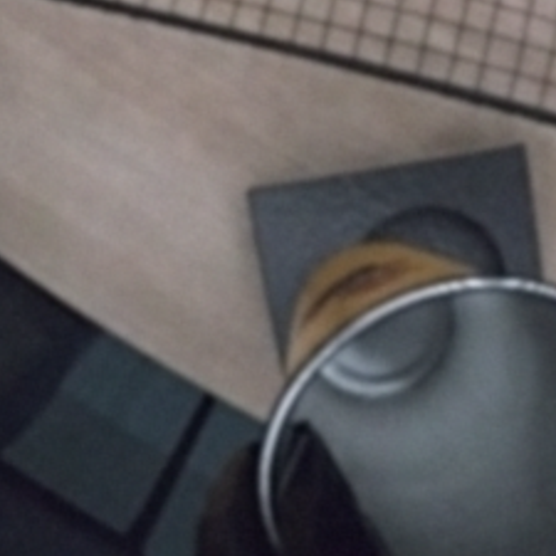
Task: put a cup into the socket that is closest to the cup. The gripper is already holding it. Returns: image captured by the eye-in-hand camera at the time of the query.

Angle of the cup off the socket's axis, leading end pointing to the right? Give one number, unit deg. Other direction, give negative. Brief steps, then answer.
Leading end at (378, 324)
50 mm back along its center line: (408, 374)
If it were straight, that would be at (383, 378)
The difference has a component of 25.7 px to the right
At about 3.55 px/mm, that's 25.7 / 3.55 = 7.2 mm
Its back end leans asin(7.2 / 50) = 8° that way, so its leading end points to the left
Answer: -8
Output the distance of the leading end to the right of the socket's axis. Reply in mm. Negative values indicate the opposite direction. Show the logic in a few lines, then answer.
Leading end at (378, 324), socket at (427, 284)
Gap along the axis ≈ 24.9 mm
Pushed straight in, it lands at (377, 305)
Its miss has a component of 53.5 px to the left
Scale that way ≈ 2.59 px/mm
Offset = 53.5 / 2.59 = 20.7 mm
Answer: -20.7
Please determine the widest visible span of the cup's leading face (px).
164 px
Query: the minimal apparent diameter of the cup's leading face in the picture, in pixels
153 px
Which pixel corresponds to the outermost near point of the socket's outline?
(411, 207)
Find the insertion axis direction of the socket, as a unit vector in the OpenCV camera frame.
[-0.03, -0.06, 1.00]
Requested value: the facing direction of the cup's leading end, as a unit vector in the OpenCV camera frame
[-0.17, -0.04, 0.98]
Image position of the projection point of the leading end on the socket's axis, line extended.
(434, 302)
